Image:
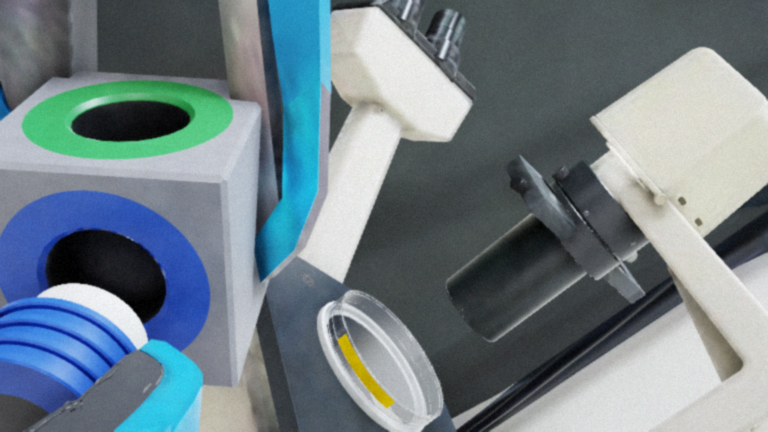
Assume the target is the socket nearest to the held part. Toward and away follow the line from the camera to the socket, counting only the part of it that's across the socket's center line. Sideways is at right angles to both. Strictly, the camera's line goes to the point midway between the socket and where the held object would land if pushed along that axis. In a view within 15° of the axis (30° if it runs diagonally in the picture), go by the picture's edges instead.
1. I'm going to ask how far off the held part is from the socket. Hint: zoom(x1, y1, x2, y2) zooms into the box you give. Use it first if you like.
zoom(0, 52, 380, 432)
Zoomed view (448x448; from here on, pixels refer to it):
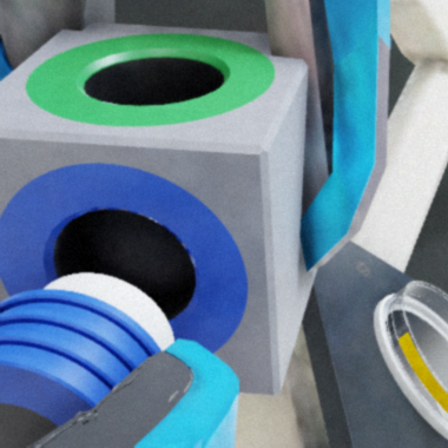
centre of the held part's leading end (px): (104, 333)
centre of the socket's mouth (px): (122, 274)
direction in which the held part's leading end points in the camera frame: [0.08, -0.44, 0.90]
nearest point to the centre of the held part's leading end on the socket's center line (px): (97, 314)
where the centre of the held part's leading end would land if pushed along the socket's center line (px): (128, 292)
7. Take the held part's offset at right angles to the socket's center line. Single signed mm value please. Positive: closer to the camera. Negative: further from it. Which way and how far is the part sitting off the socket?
-4
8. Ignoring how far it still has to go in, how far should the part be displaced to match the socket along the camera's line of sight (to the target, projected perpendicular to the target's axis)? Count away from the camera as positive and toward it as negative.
-4 mm
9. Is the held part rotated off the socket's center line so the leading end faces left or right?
right
